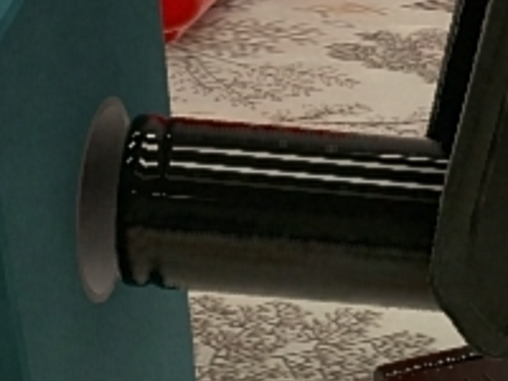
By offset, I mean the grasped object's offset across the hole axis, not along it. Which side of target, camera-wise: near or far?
Near.
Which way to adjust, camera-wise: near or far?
Far.
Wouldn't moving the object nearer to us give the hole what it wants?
No
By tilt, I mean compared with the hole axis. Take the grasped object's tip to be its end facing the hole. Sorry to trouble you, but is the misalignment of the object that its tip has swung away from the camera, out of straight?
No
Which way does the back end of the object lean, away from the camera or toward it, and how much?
Away from the camera, 9 degrees.
